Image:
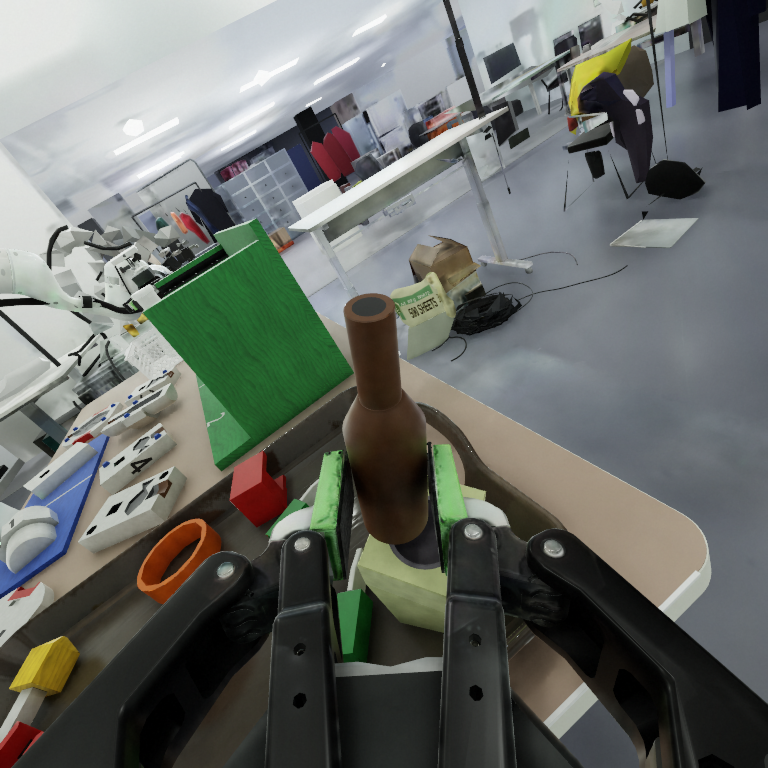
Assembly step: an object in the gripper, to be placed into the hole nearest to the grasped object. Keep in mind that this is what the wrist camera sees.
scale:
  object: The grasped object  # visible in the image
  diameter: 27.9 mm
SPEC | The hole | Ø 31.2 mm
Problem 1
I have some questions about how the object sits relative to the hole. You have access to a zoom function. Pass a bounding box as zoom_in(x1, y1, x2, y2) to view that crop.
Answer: zoom_in(210, 320, 510, 620)
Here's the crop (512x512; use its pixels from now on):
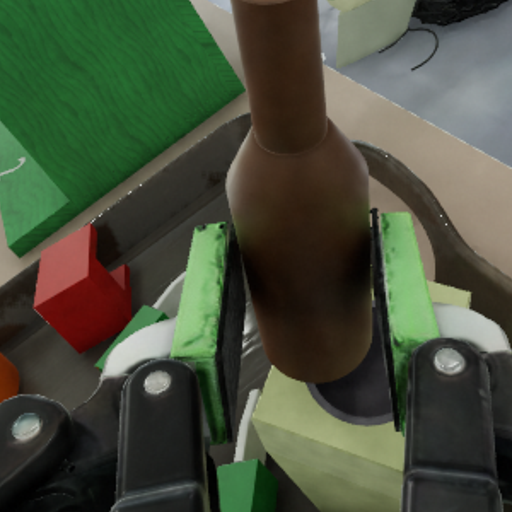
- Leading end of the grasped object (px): [316, 330]
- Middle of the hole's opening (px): [365, 358]
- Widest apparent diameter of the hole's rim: 114 px
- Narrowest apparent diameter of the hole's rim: 111 px
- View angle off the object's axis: 30°
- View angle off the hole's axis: 23°
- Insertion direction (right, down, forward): [0.12, 0.66, 0.74]
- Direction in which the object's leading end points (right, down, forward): [0.08, 0.73, 0.68]
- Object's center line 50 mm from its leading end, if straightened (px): [292, 220]
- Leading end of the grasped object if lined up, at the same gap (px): [361, 320]
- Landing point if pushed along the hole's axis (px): [324, 367]
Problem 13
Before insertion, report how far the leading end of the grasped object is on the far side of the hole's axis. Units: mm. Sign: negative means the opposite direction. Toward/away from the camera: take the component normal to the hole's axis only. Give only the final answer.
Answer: -0.5
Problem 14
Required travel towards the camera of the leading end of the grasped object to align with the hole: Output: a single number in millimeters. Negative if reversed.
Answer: -0.5
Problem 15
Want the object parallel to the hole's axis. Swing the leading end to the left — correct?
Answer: No
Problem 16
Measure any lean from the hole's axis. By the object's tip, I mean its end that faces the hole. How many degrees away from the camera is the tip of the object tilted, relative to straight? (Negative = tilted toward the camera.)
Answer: -5°
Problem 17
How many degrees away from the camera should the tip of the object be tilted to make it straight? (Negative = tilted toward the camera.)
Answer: 5°
